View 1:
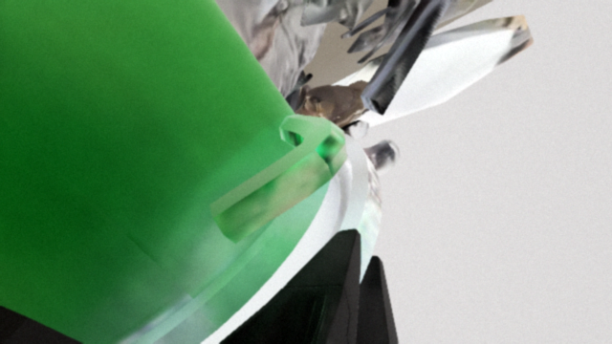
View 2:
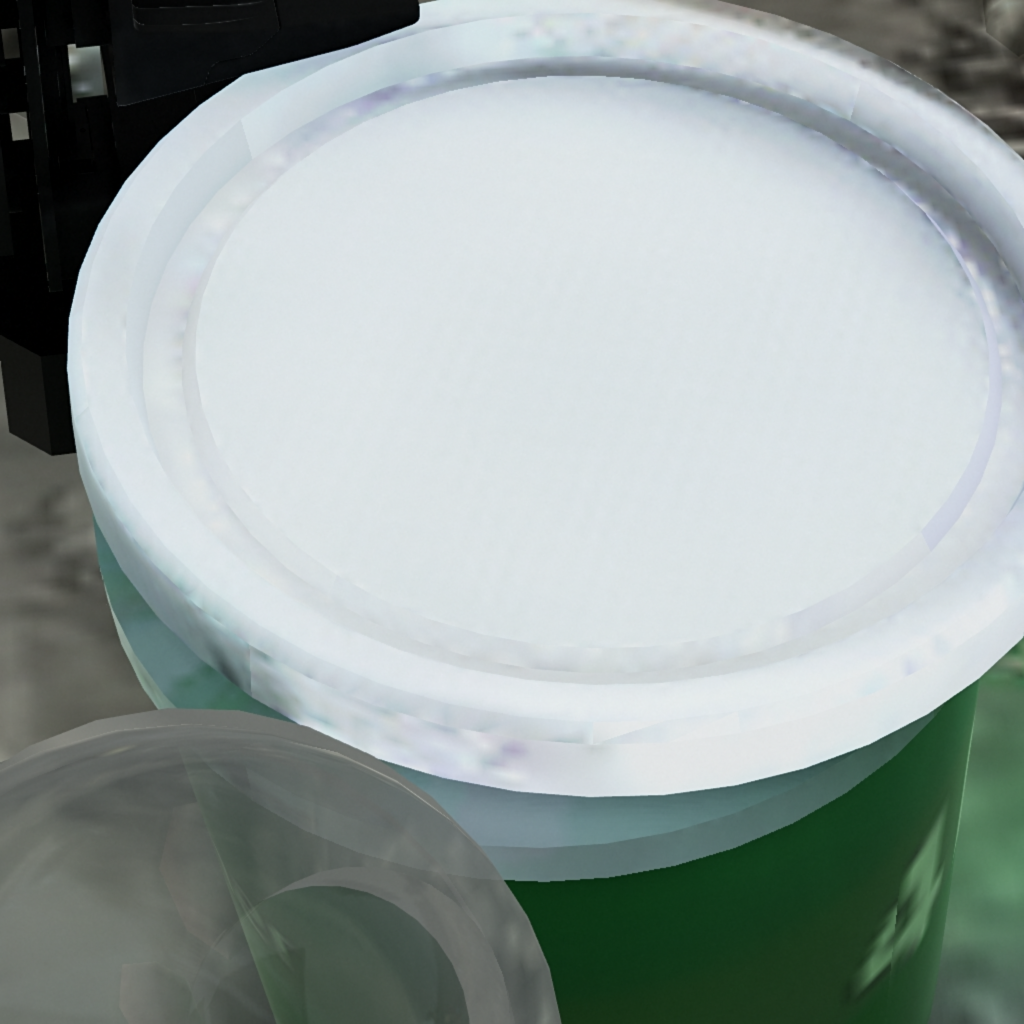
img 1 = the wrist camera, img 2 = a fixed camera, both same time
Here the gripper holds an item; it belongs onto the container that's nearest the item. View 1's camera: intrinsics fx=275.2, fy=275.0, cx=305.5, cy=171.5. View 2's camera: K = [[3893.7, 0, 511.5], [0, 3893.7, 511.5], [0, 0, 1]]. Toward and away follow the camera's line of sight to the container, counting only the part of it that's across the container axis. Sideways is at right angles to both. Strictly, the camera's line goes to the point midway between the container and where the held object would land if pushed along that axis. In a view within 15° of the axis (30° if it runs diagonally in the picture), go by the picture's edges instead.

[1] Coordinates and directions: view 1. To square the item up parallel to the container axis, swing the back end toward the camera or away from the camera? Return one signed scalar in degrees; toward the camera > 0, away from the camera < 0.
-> 1

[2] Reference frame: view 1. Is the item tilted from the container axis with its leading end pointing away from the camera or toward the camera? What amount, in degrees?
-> toward, 1°

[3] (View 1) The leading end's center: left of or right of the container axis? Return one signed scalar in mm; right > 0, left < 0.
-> 12

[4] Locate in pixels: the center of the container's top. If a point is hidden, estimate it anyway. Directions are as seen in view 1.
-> (206, 226)

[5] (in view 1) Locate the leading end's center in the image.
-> (232, 229)

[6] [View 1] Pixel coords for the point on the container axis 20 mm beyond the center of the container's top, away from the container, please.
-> (224, 246)

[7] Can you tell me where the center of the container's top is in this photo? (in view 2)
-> (553, 459)

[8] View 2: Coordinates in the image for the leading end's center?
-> (590, 385)

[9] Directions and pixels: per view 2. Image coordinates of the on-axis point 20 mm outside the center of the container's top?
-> (547, 398)

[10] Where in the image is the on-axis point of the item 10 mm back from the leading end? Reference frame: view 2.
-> (592, 352)

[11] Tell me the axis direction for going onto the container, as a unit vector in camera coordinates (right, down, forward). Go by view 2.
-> [0.07, 0.62, 0.78]

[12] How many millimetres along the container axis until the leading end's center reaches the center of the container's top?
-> 14 mm

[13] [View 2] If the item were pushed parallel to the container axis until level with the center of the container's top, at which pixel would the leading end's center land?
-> (594, 429)

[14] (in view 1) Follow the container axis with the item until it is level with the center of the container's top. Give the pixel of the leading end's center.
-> (219, 215)
